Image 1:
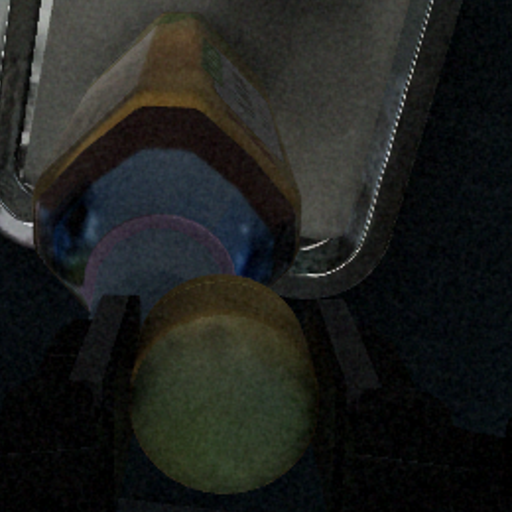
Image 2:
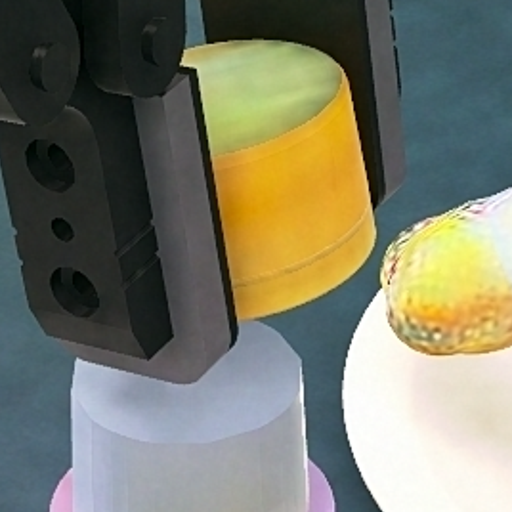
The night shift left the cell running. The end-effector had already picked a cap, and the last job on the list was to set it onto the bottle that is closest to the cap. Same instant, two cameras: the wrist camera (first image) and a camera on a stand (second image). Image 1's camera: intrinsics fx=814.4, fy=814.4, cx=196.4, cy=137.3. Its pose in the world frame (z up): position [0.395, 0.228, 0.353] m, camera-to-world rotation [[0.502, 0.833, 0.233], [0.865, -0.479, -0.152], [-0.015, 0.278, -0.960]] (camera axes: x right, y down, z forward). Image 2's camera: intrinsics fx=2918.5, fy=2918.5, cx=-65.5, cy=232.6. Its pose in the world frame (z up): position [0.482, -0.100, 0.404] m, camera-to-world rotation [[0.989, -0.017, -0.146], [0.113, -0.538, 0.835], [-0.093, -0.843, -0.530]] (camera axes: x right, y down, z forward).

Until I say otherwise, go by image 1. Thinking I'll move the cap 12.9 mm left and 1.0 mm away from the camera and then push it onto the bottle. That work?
Not yet. Tilt the cap's tail end 9.7° away from the camera, pivoting on its leading end. Then make that move, and push it straight on.
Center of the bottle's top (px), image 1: (155, 333)
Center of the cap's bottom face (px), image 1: (221, 356)
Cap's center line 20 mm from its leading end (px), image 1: (222, 402)
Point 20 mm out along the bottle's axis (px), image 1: (148, 391)
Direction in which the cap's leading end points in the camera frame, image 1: [0.02, -0.11, 0.99]
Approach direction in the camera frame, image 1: [0.02, -0.28, 0.96]
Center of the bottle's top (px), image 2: (186, 374)
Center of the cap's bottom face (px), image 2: (240, 255)
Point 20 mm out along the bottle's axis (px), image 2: (178, 229)
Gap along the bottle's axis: 8.9 mm
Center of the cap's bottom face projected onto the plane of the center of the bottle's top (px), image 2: (242, 318)
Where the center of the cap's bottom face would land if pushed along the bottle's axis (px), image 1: (220, 332)
